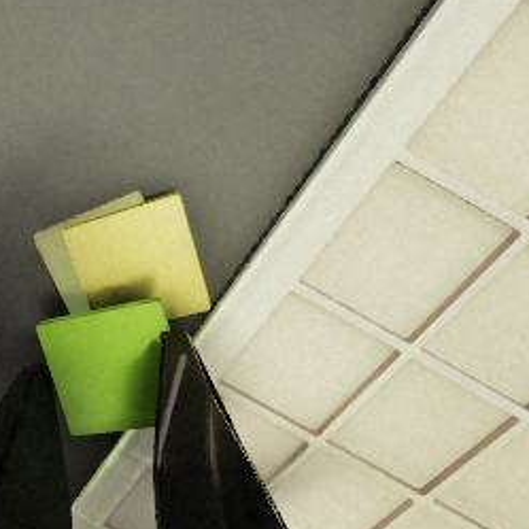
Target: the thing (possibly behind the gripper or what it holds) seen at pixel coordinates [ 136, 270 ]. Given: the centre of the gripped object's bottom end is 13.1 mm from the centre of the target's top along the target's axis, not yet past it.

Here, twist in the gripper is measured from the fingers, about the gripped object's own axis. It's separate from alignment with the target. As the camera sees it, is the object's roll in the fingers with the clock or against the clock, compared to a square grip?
with the clock

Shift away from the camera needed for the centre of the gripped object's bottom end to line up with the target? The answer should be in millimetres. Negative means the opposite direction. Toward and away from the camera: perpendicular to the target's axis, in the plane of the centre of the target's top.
-17.4

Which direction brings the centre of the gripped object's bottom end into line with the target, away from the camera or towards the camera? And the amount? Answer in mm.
Towards, 17.4 mm

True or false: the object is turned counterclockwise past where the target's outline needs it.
False

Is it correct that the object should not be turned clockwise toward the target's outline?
Yes

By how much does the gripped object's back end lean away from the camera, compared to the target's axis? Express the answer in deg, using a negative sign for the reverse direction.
-4.2

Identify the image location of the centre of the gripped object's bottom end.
(115, 367)

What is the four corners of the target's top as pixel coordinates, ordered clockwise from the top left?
(59, 230), (179, 192), (212, 310), (99, 336)

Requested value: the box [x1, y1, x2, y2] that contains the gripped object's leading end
[40, 295, 192, 429]

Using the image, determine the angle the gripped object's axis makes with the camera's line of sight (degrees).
28.0°

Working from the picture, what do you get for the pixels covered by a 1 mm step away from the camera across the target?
4.3

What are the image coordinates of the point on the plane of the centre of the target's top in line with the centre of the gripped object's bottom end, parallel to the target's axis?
(123, 339)

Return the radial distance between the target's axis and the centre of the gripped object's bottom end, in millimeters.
17.5 mm
